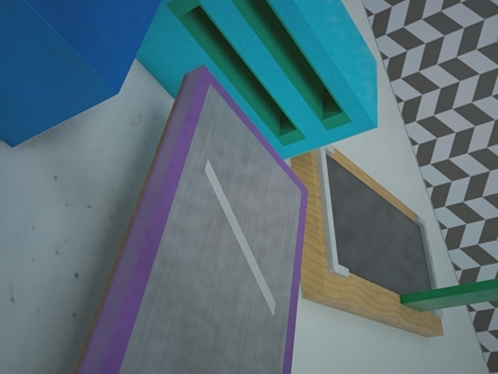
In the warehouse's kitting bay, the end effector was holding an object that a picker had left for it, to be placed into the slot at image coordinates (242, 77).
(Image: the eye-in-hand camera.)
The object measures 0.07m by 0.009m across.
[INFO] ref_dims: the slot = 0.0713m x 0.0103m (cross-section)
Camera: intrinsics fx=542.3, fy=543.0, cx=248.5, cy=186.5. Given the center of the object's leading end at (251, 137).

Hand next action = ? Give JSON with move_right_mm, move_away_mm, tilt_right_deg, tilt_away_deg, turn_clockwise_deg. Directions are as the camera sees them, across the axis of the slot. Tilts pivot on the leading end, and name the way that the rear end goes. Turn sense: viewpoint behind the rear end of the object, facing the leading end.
{"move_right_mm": -8.2, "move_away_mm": 0.1, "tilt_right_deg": 1, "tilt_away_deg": 3, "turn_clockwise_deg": 1}
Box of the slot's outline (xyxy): [178, 5, 297, 136]
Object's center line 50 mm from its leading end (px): (229, 243)
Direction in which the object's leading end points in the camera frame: [0.14, -0.73, 0.67]
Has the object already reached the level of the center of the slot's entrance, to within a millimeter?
No
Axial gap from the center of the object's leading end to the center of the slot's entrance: 32.3 mm
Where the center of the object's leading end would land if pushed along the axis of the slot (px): (262, 81)
